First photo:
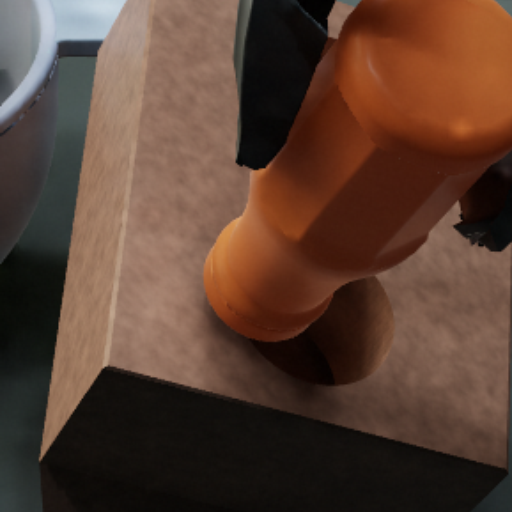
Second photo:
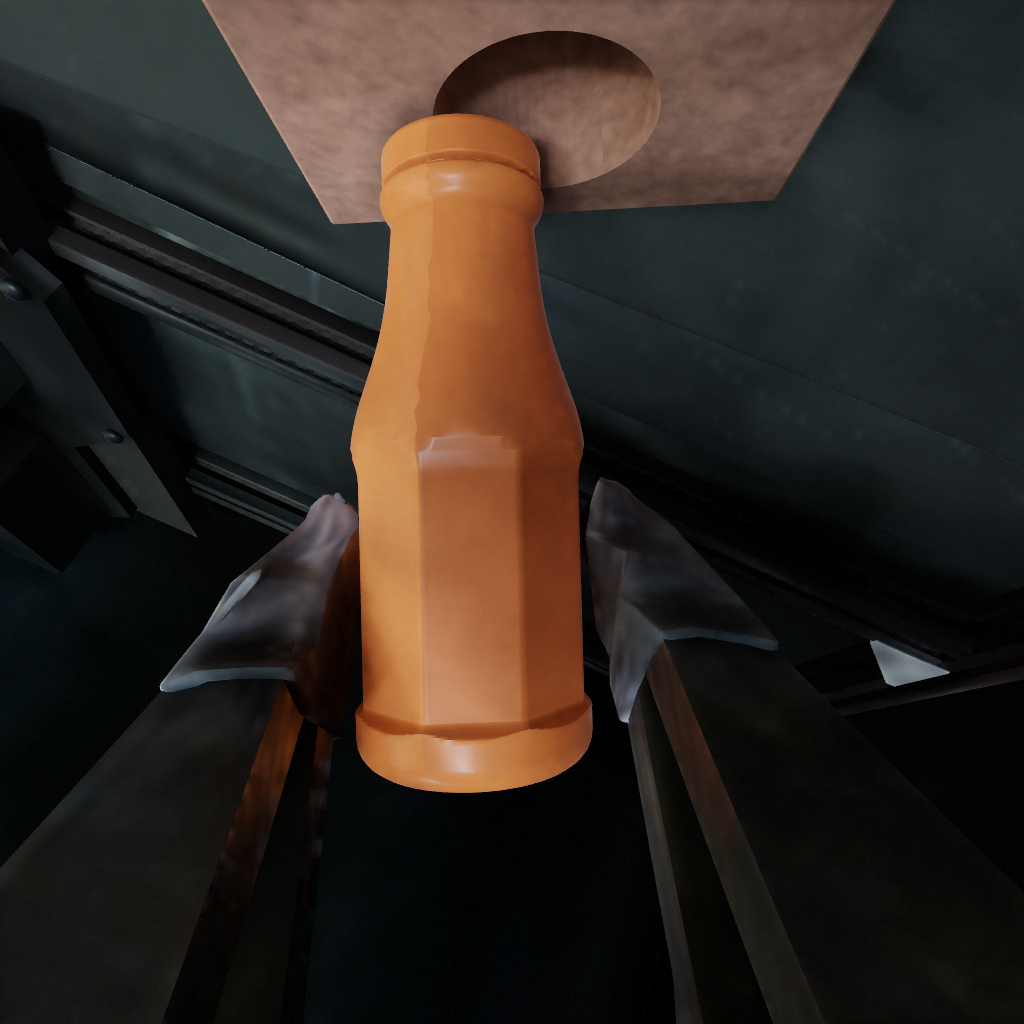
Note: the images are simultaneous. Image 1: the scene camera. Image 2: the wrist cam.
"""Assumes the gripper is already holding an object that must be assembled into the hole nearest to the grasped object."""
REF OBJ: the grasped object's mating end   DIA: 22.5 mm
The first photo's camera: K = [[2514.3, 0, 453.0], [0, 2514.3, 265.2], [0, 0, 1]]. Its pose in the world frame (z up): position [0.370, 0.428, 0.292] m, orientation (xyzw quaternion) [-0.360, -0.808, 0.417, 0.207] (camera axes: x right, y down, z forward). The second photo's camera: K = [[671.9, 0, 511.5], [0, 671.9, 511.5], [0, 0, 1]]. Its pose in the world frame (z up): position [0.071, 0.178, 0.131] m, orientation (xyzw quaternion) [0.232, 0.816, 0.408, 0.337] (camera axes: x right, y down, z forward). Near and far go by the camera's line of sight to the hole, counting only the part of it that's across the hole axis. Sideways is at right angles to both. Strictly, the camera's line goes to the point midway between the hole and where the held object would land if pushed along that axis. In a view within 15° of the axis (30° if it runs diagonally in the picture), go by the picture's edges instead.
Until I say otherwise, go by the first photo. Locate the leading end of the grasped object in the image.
(260, 286)

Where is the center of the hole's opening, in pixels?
(315, 309)

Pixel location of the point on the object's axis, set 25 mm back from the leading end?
(316, 219)

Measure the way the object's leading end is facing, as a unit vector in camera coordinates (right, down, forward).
[-0.41, 0.42, 0.81]

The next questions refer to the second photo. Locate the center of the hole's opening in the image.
(545, 122)

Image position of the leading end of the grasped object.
(461, 157)

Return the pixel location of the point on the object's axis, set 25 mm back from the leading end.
(466, 352)

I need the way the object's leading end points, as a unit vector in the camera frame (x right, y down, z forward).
[-0.03, -1.00, 0.01]

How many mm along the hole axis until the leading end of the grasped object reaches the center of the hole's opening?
3.4 mm

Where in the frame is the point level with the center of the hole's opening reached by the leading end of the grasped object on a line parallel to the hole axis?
(460, 132)

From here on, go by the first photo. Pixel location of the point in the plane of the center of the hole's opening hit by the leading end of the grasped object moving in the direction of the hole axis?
(252, 297)

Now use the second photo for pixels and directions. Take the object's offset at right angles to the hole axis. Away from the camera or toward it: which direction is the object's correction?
Toward the camera.

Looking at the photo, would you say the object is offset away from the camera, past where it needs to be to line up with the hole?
Yes

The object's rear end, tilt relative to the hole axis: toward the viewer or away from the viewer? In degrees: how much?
6 deg away
